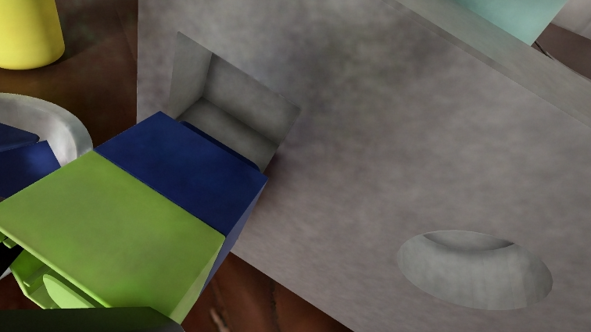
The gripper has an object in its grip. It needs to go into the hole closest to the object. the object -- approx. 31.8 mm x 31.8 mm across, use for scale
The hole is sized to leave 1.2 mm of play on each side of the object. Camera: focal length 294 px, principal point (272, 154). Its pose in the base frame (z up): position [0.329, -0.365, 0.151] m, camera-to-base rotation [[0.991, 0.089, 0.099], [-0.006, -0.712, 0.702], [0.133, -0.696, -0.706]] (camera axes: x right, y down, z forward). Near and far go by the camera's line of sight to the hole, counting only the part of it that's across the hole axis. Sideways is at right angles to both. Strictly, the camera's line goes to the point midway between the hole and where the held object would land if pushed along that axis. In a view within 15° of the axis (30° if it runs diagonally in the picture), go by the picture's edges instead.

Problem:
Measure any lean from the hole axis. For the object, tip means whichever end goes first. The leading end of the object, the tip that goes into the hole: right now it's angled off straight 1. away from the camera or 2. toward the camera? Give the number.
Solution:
1
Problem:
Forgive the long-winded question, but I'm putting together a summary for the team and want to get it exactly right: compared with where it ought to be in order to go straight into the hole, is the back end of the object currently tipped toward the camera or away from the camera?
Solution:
Toward
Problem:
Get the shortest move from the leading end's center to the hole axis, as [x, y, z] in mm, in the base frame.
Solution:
[-1.2, 0.6, 14.1]
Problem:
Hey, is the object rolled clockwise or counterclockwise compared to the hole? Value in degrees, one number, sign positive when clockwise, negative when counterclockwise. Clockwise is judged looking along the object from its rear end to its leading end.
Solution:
-4.1
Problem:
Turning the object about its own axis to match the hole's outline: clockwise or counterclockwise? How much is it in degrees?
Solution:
clockwise, 4.1 deg
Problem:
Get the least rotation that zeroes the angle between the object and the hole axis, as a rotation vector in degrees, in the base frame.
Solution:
[6, -3, 1]
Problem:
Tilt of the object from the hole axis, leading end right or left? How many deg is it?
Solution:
right, 4.2 deg
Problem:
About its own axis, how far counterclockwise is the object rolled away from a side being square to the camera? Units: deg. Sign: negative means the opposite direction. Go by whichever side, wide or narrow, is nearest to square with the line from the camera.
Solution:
+18.1
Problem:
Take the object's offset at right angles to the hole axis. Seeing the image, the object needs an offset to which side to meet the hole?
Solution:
The left
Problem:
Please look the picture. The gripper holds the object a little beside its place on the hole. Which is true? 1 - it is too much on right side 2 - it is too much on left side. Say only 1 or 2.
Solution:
1
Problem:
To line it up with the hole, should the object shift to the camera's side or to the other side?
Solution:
the camera's side
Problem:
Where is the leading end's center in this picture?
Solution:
(210, 174)
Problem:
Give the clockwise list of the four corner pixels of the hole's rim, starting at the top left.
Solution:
(177, 30), (301, 108), (256, 184), (165, 126)
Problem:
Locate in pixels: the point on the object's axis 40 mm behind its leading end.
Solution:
(88, 297)
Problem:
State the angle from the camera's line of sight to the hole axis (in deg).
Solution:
47.9 deg
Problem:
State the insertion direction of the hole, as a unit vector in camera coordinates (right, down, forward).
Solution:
[0.41, -0.61, 0.68]
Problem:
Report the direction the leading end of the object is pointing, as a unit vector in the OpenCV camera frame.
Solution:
[0.40, -0.51, 0.76]
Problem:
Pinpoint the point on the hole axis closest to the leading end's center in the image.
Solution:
(205, 136)
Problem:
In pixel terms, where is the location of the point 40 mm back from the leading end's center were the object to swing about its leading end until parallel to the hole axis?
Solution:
(97, 309)
